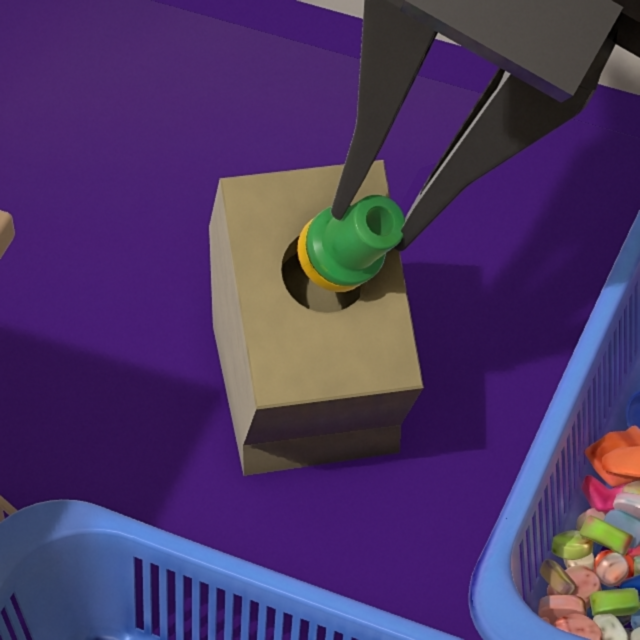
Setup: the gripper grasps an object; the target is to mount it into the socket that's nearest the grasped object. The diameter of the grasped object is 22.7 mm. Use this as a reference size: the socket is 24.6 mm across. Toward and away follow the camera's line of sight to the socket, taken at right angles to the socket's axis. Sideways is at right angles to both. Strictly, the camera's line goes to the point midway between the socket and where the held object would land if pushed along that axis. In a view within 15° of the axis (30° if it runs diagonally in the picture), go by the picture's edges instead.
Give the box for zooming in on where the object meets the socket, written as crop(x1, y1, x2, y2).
crop(250, 160, 470, 380)
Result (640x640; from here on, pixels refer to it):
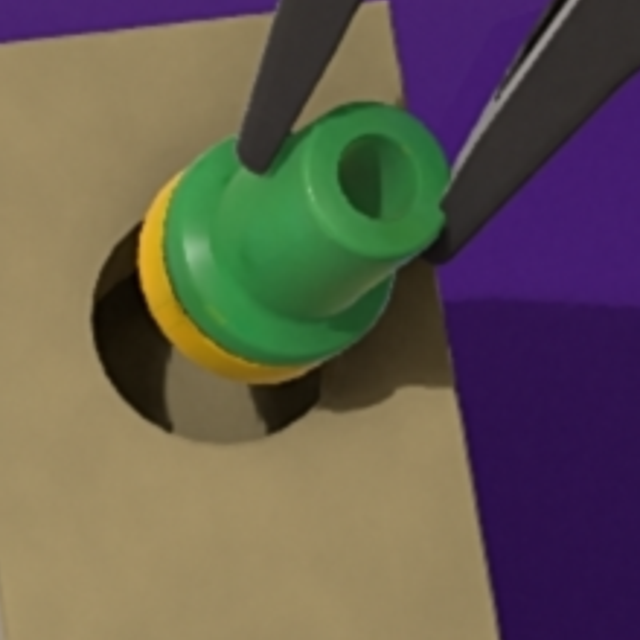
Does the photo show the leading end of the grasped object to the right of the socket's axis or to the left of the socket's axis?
Right
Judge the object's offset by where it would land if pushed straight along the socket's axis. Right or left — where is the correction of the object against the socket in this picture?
Left
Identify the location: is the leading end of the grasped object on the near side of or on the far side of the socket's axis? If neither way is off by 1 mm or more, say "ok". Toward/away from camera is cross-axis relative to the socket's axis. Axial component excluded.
Far side
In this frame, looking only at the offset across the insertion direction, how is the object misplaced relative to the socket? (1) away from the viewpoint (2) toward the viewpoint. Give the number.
1
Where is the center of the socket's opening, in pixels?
(219, 320)
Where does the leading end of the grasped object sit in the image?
(245, 271)
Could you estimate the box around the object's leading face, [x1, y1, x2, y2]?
[136, 160, 352, 384]
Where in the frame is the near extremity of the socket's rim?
(174, 435)
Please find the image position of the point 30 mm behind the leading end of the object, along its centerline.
(373, 180)
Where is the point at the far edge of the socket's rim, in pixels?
(263, 207)
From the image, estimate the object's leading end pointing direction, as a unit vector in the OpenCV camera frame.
[-0.39, 0.25, 0.89]
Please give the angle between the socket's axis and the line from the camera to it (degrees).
19°
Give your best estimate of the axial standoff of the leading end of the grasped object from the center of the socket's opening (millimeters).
4.6 mm
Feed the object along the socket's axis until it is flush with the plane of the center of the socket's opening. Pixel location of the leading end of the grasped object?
(239, 286)
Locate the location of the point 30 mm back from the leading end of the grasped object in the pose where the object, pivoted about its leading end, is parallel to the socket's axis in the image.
(283, 172)
